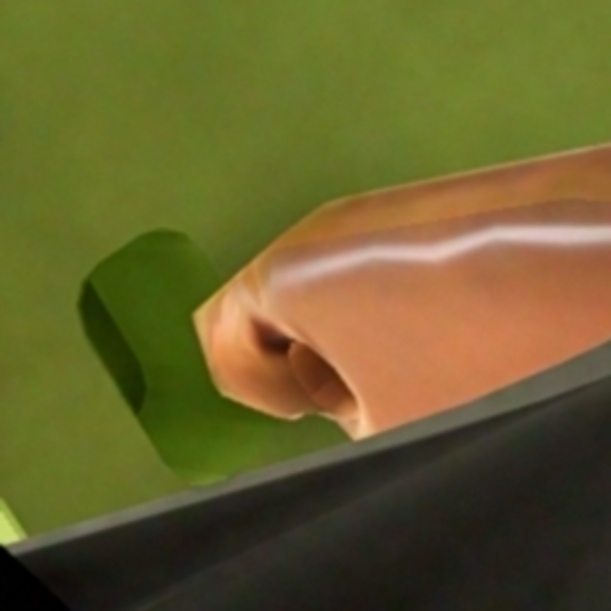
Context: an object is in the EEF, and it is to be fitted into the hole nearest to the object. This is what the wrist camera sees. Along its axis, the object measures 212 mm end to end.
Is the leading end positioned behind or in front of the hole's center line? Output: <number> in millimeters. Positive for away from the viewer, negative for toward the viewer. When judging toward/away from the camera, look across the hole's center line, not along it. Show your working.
Leading end at (220, 320), hole at (185, 357)
Gap along the axis ≈ 9.0 mm
Pushed straight in, it lands at (163, 316)
Its miss has a component of 27.4 px toward the viewer
Scale that way ≈ 10.62 px/mm
Offset = 27.4 / 10.62 = 2.6 mm
Final answer: -2.6
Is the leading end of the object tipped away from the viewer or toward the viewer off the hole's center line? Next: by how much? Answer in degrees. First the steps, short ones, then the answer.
Leading end at (220, 320)
30 mm back along its center line: (448, 337)
If it were straight, that would be at (444, 336)
The difference has a component of 4.2 px away from the viewer
At about 11.07 px/mm, that's 4.2 / 11.07 = 0.4 mm
Its rear end leans asin(0.4 / 30) = 1° that way, so its leading end points toward the viewer
Final answer: 1° toward
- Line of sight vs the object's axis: 32°
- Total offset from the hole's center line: 4.3 mm
